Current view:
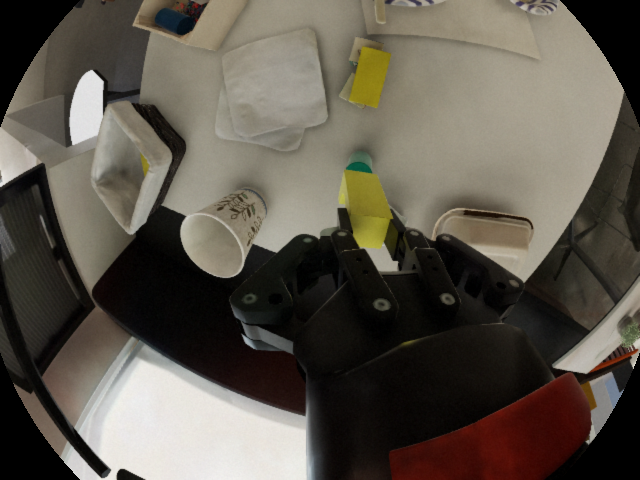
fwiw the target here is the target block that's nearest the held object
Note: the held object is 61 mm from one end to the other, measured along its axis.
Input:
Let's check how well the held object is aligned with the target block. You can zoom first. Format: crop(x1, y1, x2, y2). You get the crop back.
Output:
crop(310, 140, 420, 250)
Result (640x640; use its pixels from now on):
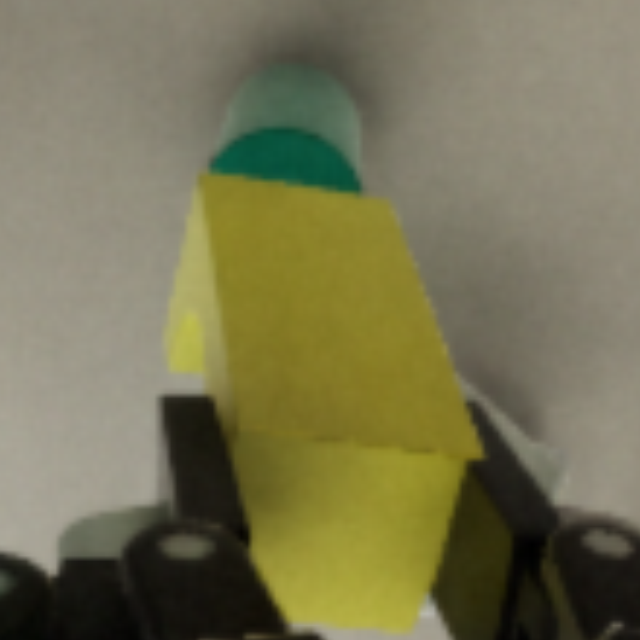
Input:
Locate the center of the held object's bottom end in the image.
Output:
[274, 267]
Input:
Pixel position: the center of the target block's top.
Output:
[281, 207]
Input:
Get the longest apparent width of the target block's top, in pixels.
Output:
164
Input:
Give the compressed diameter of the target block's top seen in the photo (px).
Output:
154
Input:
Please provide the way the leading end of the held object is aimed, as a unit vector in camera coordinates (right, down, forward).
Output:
[0.01, -0.70, 0.71]
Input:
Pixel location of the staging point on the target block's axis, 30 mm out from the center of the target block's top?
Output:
[274, 264]
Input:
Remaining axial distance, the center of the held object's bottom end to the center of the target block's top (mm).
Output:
Hard to tell from this far: about 25 to 49 mm. A closer look would help.
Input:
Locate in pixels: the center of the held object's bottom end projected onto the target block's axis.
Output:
[274, 265]
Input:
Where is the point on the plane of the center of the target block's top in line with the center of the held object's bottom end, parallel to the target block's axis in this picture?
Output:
[281, 208]
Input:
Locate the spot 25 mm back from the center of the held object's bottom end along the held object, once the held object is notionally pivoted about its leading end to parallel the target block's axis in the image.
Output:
[267, 328]
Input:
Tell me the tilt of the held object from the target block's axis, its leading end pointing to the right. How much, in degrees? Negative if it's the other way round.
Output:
-10
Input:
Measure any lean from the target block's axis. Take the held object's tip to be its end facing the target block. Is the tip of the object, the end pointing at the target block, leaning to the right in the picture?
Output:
No
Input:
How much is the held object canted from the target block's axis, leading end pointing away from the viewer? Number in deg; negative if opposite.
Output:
-11
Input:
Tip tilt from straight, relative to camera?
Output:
11° toward the camera.
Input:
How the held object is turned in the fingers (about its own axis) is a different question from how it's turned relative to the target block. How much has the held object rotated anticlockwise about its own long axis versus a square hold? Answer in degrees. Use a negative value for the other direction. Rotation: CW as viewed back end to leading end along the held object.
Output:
-7
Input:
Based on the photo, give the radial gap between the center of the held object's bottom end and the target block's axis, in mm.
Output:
0.2
